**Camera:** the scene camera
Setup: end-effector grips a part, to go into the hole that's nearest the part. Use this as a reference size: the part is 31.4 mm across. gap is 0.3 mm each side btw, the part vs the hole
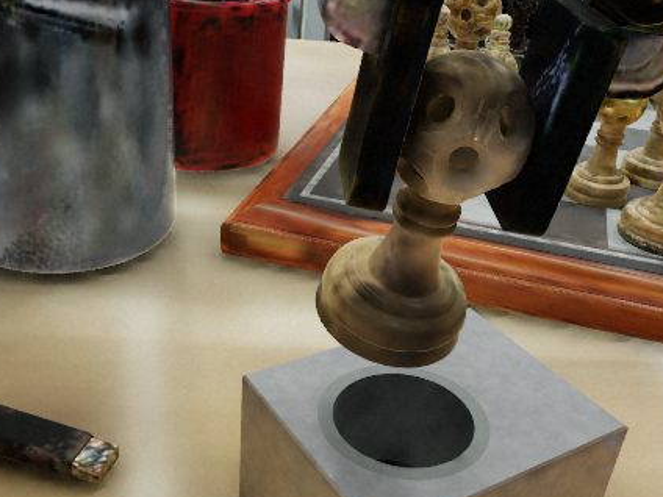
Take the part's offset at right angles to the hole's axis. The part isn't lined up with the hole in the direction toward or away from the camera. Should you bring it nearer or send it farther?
Nearer

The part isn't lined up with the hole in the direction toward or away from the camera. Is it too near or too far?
Too far

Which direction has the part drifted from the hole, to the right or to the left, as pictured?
It has drifted to the left.

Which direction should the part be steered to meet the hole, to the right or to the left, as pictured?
It should be steered to the right.

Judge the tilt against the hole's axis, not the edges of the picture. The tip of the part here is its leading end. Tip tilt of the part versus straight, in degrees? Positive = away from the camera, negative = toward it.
+8.9°

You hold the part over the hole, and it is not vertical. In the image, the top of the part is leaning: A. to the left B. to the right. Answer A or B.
B
